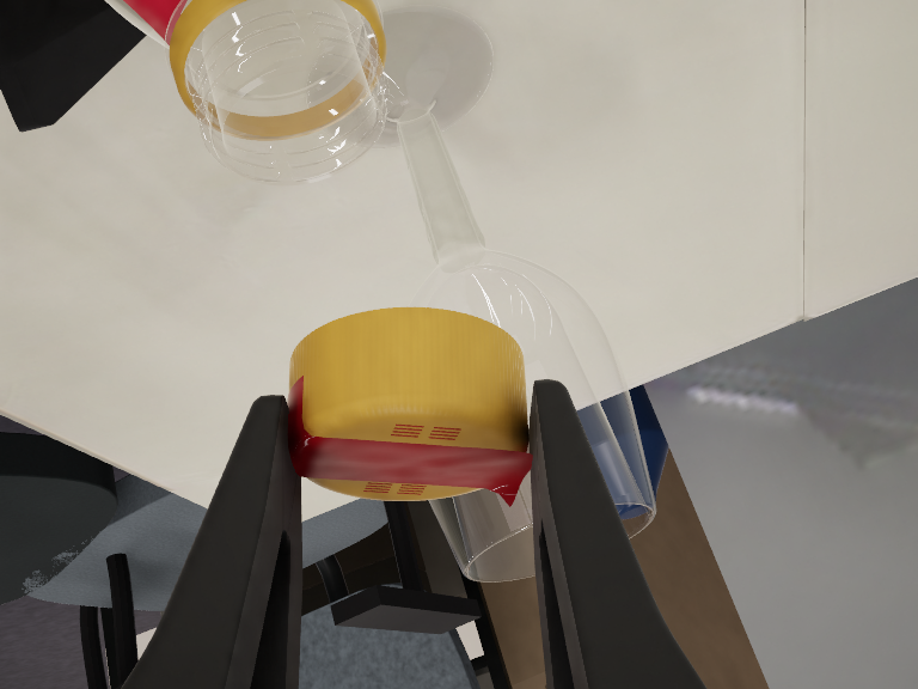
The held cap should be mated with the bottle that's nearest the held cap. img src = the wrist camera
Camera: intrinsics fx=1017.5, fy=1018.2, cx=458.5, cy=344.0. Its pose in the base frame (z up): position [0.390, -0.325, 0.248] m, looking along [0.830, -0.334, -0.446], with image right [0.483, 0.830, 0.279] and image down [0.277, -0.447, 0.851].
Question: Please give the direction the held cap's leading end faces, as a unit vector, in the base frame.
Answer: [0.15, 0.19, -0.97]
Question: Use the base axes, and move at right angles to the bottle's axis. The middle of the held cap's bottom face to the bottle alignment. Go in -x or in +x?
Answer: -x
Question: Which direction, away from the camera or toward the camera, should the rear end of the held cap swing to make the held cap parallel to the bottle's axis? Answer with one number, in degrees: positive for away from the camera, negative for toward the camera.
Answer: 3
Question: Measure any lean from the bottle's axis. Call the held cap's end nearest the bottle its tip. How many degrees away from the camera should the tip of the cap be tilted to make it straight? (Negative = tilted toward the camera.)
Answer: -3°
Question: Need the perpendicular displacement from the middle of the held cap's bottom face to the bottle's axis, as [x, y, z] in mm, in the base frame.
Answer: [-6.2, -2.2, 0.0]
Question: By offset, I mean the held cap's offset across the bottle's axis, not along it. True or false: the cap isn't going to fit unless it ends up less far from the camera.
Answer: True
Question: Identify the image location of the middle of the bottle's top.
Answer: (301, 129)
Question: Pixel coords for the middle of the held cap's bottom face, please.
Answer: (407, 368)
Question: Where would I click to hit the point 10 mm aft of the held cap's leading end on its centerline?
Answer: (409, 440)
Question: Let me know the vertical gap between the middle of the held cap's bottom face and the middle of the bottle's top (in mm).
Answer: 37.9 mm
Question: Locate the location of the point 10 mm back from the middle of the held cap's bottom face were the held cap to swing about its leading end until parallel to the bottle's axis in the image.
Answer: (428, 438)
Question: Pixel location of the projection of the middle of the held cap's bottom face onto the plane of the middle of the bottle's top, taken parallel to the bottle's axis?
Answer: (340, 141)
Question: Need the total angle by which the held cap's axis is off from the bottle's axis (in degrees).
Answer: 14°
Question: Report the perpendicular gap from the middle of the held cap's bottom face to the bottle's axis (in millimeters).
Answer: 6.6 mm
